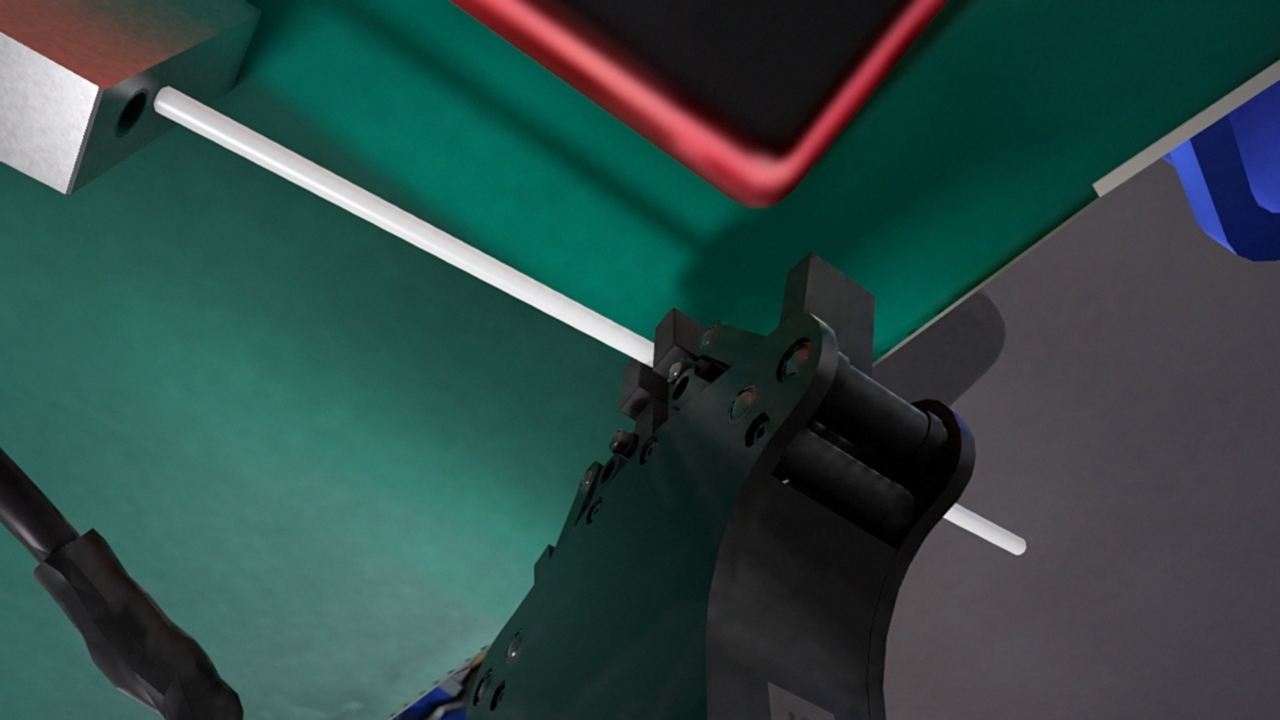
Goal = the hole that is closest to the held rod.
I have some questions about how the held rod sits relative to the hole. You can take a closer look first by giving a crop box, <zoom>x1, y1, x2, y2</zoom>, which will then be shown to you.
<zoom>90, 0, 330, 240</zoom>
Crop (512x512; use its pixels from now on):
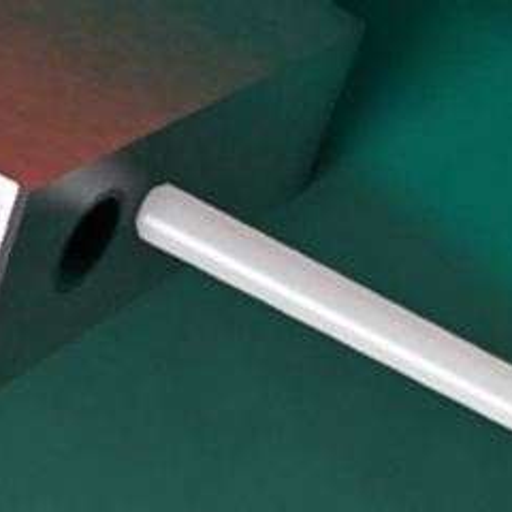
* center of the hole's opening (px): (89, 241)
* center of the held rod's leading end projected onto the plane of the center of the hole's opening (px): (131, 197)
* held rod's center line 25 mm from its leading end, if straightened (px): (461, 386)
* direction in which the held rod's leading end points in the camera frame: [-0.82, -0.42, -0.38]
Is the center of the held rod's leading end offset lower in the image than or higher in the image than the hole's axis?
higher
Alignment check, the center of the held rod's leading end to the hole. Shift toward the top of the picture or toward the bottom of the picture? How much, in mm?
down, 4.3 mm
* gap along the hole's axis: 1.2 mm
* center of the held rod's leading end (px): (147, 207)
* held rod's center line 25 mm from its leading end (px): (469, 375)
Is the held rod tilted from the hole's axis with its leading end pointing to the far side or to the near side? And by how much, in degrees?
near side, 3 degrees
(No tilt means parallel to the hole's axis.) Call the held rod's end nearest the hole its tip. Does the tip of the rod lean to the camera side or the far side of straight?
It leans to the camera side, by 3°.
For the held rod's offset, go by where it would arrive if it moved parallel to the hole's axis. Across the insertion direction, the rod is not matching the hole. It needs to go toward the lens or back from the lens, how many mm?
Toward the lens, 3.1 mm.
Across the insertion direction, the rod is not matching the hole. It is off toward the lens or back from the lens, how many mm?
Back from the lens, 3.1 mm.
